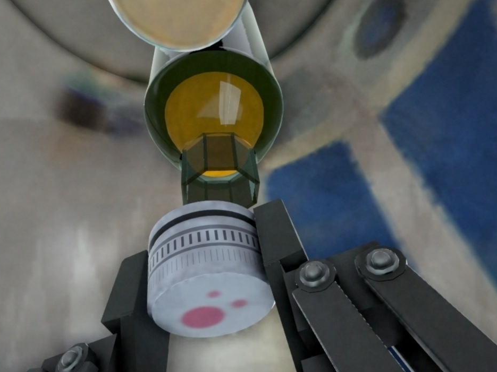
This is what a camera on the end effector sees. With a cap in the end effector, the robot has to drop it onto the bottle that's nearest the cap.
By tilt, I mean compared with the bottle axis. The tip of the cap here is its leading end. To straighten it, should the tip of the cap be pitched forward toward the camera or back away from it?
The tip should be pitched forward toward the camera.
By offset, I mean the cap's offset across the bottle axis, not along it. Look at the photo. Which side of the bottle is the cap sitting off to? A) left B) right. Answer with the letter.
A
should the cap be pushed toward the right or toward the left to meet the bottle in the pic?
toward the right
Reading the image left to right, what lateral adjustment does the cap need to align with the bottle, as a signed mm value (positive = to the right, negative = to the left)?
+4 mm
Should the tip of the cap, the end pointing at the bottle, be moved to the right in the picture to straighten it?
Yes
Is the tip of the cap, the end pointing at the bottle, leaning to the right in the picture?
No
